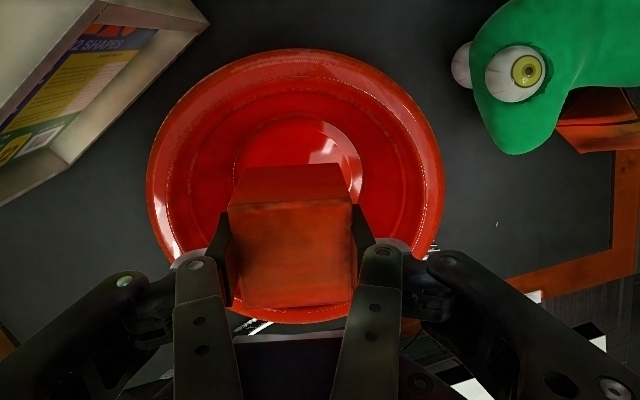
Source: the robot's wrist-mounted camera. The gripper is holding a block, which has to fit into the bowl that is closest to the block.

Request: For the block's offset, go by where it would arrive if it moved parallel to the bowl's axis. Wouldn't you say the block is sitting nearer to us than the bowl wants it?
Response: Yes
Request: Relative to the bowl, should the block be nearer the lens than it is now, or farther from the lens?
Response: Farther
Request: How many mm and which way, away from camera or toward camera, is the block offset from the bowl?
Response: 13.2 mm toward the camera.
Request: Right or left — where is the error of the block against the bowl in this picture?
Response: Left
